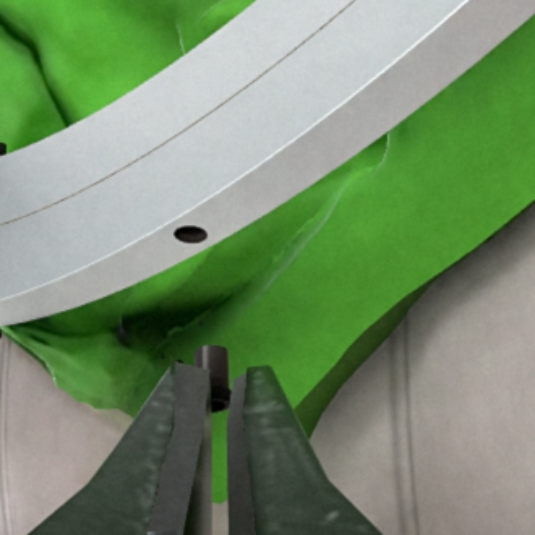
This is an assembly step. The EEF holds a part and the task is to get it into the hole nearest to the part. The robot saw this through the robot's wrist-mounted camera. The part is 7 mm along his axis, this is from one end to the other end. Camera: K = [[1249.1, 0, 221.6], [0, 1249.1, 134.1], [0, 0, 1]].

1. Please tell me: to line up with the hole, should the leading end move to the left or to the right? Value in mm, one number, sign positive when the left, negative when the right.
3.5

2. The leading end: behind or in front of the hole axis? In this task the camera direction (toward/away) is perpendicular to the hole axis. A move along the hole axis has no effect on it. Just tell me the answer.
Behind

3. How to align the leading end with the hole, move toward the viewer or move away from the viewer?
Toward

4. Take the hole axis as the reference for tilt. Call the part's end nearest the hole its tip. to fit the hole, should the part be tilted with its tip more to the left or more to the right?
right

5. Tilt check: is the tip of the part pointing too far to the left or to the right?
left

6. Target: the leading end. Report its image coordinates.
[211, 352]

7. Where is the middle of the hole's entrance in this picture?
[190, 234]

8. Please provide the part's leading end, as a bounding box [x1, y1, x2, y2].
[194, 345, 228, 360]

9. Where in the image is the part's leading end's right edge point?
[228, 352]

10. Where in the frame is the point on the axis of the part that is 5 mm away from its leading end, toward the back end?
[212, 390]

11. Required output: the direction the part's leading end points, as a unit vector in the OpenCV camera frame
[-0.04, -0.81, 0.59]

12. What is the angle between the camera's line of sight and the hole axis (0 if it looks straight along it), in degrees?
58

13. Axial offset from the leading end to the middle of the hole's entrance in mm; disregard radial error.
16.0 mm

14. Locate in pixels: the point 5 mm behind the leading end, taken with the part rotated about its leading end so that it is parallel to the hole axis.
[209, 390]

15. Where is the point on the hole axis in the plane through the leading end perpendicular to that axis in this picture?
[183, 346]
